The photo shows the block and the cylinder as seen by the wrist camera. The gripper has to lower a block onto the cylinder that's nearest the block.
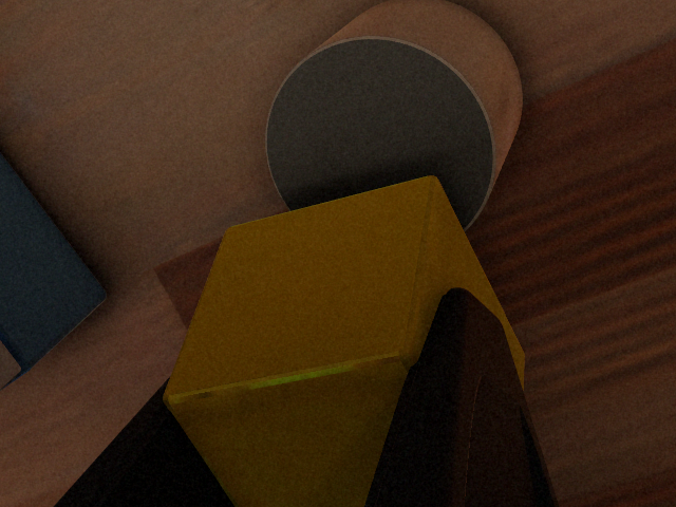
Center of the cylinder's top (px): (376,152)
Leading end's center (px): (375,289)
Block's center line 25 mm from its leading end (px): (343,445)
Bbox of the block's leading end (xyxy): [224, 170, 526, 389]
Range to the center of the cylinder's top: 15.0 cm
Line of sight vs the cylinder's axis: 22 deg
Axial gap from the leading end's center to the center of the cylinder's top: 7.9 mm
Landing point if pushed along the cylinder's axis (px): (389,264)
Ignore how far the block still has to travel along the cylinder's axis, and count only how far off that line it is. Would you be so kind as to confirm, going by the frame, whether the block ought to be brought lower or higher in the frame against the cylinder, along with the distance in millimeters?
Higher, 15.3 mm
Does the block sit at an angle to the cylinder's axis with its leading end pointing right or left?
Left
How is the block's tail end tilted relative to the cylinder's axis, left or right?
Right
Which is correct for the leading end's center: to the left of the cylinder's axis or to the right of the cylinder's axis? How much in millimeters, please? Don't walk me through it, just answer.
Right, 2.3 mm
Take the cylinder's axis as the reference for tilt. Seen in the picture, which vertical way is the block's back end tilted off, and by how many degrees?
Down, 18°
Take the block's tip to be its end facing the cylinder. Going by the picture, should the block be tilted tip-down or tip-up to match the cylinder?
tip-down
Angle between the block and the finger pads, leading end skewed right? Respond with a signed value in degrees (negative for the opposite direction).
0
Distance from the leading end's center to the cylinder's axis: 15.4 mm
